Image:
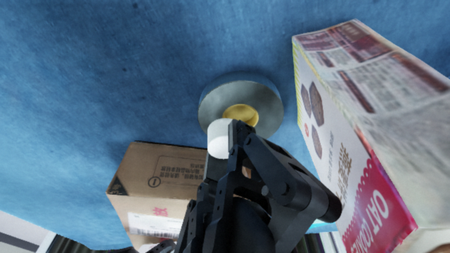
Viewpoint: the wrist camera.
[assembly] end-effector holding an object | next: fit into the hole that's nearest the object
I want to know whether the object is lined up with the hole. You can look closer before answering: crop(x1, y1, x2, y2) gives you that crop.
crop(160, 50, 290, 180)
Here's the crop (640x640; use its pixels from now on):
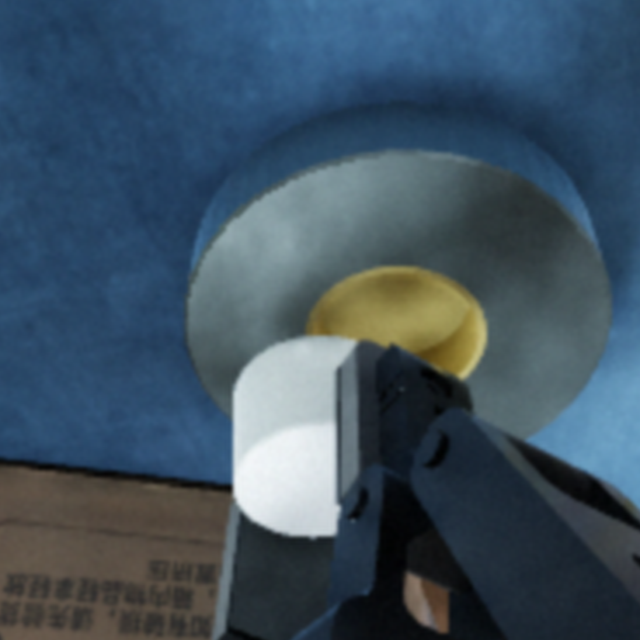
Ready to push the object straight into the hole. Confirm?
Not yet. Swing the object's back end 7° to the left and 3° nearer to the camera, pivoting on its leading end. Move the object 17 mm to the right. Then slide it straight in.
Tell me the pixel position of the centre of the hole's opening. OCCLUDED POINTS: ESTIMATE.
(395, 339)
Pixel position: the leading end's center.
(313, 391)
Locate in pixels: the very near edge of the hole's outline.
(397, 272)
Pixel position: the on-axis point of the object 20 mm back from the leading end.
(324, 470)
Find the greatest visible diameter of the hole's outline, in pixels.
167 px
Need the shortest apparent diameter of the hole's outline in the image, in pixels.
125 px
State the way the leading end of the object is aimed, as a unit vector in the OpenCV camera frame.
[-0.11, -0.71, 0.69]
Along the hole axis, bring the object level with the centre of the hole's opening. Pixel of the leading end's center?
(315, 340)
